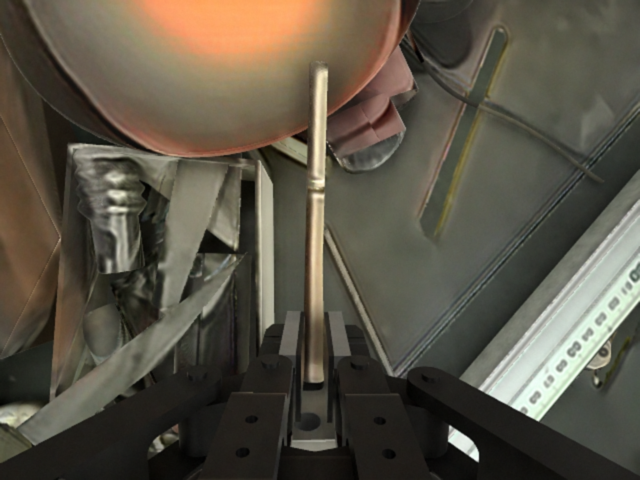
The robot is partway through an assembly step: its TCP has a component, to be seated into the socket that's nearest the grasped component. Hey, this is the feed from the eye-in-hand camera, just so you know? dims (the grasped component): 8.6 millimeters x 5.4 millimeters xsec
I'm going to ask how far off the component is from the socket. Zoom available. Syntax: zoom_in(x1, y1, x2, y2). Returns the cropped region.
zoom_in(230, 320, 340, 430)
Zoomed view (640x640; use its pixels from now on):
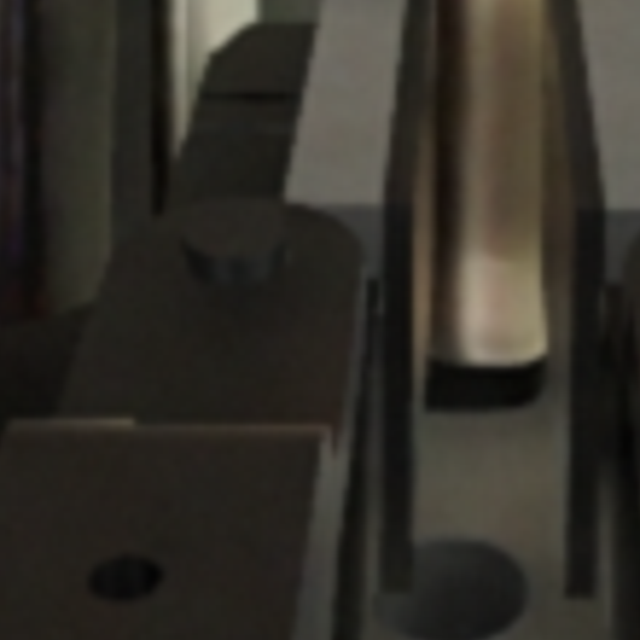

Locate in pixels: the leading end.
[485, 346]

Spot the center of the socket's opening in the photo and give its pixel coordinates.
[457, 369]

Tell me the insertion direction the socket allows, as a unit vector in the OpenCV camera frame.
[0.01, 0.96, 0.28]

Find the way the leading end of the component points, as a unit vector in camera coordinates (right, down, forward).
[-0.02, 0.97, 0.24]

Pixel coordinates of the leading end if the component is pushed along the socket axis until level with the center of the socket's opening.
[486, 387]

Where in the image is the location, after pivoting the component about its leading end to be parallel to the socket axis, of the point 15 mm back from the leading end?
[483, 149]

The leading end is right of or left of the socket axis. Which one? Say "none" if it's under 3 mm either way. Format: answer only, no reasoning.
none

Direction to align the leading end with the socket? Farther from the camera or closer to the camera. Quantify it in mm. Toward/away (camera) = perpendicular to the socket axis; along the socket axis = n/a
2.0 mm farther

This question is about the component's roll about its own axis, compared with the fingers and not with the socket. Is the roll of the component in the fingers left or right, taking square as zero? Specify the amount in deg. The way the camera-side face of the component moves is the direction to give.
1 degree right

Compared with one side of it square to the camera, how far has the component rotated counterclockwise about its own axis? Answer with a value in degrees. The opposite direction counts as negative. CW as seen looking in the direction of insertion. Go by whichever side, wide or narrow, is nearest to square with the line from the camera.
1

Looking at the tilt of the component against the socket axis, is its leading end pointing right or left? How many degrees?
1 degree left

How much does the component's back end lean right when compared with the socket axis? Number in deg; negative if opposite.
1

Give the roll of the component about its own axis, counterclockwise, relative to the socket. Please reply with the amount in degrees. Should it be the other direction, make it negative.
1

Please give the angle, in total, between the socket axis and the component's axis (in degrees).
3
